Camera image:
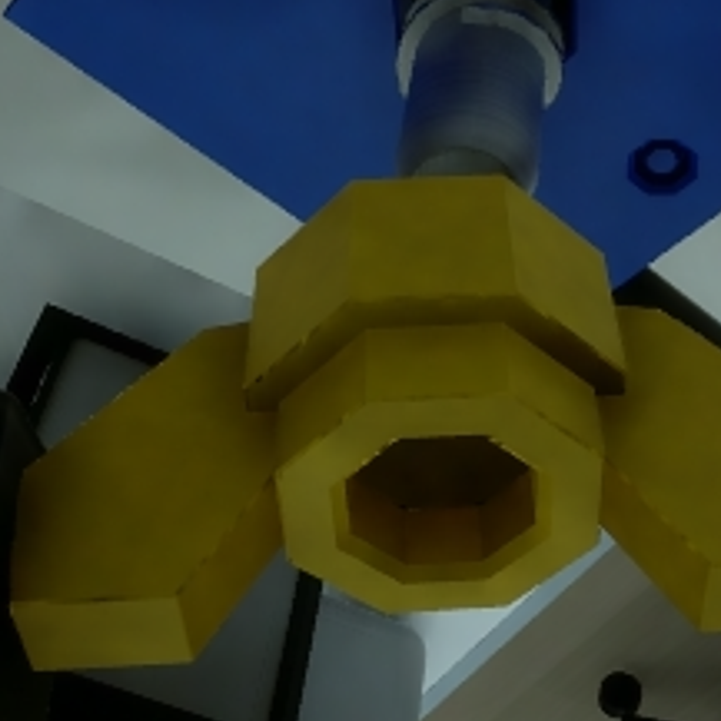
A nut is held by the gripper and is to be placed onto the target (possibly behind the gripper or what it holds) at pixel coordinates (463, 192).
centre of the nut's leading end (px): [433, 311]
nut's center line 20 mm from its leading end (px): [440, 454]
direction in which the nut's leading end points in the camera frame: [-0.07, -0.66, 0.75]
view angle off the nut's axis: 40°
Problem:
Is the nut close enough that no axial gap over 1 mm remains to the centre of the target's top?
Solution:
no
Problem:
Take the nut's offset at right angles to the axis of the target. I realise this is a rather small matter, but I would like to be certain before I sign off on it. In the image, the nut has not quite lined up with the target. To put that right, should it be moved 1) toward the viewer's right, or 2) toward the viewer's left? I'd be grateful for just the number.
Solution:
1
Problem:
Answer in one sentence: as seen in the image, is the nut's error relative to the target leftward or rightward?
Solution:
Its error is leftward.
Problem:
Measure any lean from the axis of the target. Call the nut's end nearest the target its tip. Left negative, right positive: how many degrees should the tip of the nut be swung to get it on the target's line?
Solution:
7°
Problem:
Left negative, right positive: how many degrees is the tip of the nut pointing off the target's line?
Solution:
-7°
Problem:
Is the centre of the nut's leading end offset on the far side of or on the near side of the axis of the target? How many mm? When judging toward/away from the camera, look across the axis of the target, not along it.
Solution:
3.2 mm to the far side
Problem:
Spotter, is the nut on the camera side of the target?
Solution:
No
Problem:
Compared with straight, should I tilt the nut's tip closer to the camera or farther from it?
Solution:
Closer to the camera.
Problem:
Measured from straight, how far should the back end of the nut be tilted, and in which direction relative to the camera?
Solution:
4°, away from the camera
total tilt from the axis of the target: 8°
